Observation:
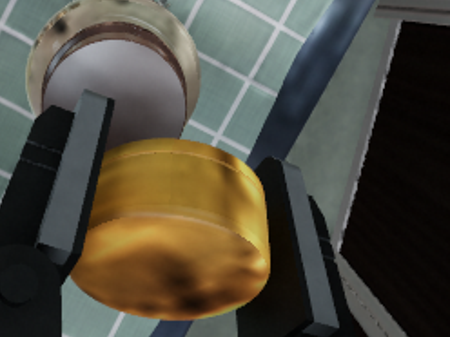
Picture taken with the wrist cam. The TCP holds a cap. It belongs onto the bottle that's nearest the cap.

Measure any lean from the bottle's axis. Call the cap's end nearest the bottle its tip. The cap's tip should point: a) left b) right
a

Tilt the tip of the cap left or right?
Left

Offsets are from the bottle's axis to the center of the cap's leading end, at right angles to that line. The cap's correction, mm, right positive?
-9.8 mm

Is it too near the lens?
No

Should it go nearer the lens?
Yes

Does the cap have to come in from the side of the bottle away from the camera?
Yes

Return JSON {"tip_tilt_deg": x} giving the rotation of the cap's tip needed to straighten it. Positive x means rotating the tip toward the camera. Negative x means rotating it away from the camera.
{"tip_tilt_deg": -30}

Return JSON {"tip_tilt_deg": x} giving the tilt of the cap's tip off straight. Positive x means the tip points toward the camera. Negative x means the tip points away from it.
{"tip_tilt_deg": 30}

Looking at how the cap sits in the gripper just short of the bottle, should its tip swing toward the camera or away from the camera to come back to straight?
Its tip should swing 30° away from the camera.
